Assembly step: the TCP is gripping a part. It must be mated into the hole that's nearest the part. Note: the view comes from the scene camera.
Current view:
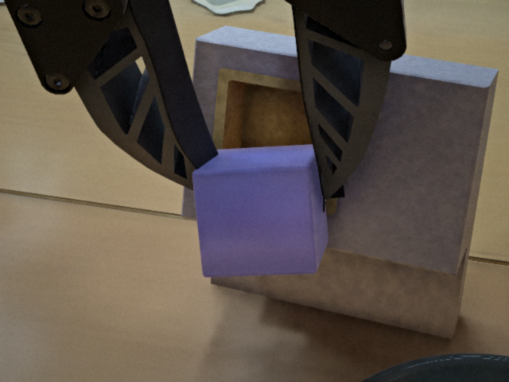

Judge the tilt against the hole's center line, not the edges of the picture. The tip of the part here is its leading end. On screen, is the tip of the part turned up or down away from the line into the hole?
down

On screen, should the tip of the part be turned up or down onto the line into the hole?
up

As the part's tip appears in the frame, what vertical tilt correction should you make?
Tip tilted up

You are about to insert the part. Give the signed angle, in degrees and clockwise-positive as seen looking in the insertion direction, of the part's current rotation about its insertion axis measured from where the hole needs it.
-12°

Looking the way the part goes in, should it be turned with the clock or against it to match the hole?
With it

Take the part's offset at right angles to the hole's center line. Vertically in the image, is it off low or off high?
Low

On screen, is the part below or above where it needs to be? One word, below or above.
below

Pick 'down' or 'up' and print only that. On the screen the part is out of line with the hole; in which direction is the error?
down

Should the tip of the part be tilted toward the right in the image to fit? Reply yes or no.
yes

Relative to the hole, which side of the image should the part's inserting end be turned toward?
Right
